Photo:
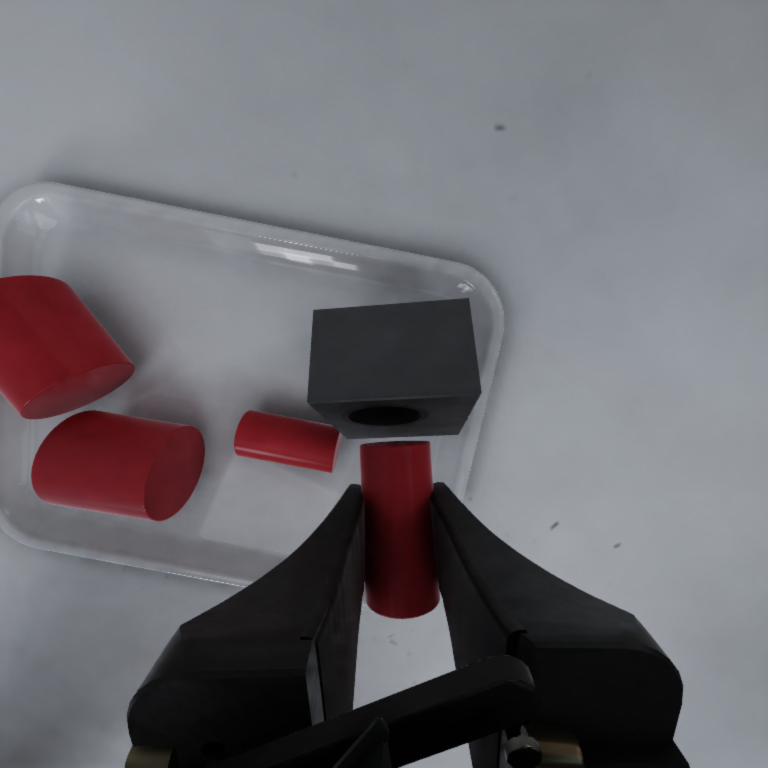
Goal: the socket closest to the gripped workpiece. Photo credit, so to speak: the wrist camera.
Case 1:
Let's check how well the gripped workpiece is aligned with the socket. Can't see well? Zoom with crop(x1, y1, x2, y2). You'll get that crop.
crop(230, 390, 560, 720)
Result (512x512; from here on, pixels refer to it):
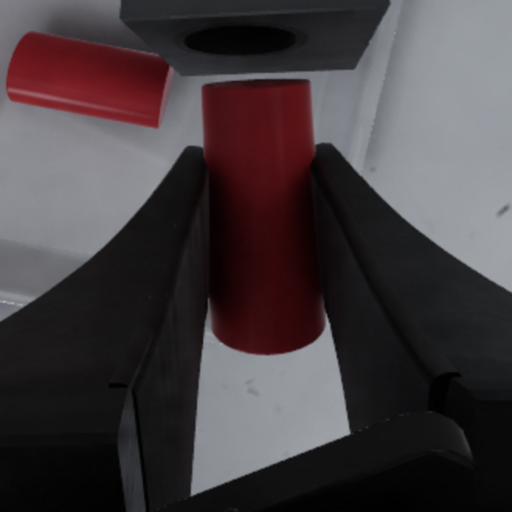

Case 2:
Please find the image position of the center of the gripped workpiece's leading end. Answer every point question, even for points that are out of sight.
[255, 82]

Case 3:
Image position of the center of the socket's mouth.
[240, 41]

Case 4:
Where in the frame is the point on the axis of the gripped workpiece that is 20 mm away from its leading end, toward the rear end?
[260, 176]

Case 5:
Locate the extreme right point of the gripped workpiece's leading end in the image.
[310, 79]

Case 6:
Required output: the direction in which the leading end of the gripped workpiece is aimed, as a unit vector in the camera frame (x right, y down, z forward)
[-0.05, -0.99, 0.12]

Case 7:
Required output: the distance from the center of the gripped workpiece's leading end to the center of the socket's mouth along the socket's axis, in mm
8.4 mm

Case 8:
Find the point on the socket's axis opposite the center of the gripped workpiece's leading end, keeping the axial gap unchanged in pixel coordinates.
[241, 80]

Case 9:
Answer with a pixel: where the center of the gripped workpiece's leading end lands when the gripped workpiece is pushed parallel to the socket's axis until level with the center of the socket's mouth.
[254, 44]

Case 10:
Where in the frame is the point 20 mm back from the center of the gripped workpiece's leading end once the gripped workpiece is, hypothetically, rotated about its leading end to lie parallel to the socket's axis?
[258, 179]

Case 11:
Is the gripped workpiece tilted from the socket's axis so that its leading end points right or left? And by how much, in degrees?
left, 1 degree

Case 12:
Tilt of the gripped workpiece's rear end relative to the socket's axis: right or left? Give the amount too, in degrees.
right, 1 degree

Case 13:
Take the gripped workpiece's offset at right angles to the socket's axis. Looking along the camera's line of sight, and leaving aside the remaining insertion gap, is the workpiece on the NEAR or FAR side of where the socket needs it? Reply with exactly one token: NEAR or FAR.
FAR

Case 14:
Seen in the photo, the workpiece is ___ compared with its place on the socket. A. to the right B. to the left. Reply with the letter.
A

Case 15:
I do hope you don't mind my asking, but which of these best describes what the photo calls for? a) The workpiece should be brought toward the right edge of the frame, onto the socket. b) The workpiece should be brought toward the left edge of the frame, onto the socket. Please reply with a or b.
b

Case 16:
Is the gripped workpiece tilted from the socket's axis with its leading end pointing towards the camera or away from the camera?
towards

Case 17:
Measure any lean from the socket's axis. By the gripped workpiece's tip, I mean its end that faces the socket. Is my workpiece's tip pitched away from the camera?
No.
